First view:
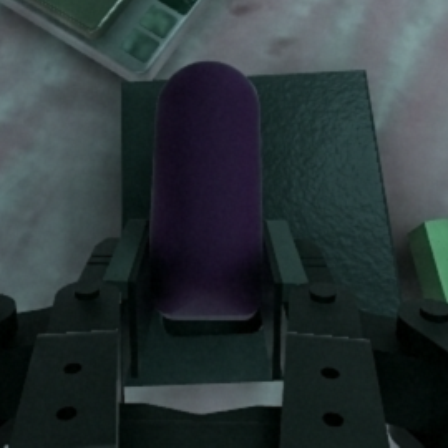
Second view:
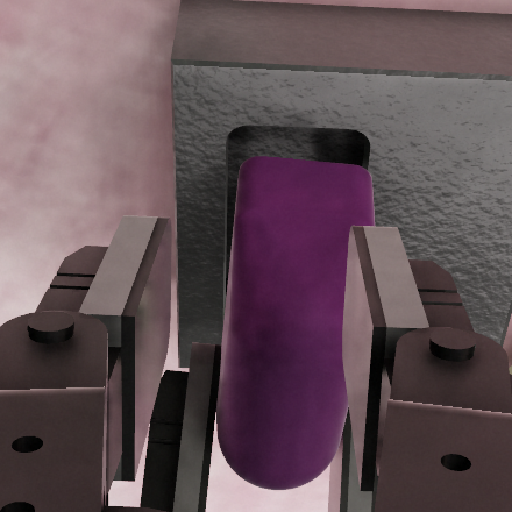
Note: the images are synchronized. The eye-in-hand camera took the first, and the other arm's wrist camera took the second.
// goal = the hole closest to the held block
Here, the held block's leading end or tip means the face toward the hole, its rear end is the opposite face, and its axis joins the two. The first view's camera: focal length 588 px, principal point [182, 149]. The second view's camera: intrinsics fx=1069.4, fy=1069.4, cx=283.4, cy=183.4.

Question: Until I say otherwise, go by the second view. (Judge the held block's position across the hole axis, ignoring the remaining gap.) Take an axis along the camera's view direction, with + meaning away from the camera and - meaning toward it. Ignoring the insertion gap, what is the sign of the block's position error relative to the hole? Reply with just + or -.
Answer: -
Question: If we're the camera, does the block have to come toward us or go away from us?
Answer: away from us
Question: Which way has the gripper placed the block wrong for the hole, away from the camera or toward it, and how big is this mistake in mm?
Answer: Toward the camera, 1.8 mm.
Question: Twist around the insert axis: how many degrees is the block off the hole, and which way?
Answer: 3°, clockwise
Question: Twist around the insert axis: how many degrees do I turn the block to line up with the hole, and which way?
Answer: 3°, counterclockwise
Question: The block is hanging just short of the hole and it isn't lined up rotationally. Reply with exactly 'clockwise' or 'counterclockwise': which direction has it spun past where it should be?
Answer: clockwise
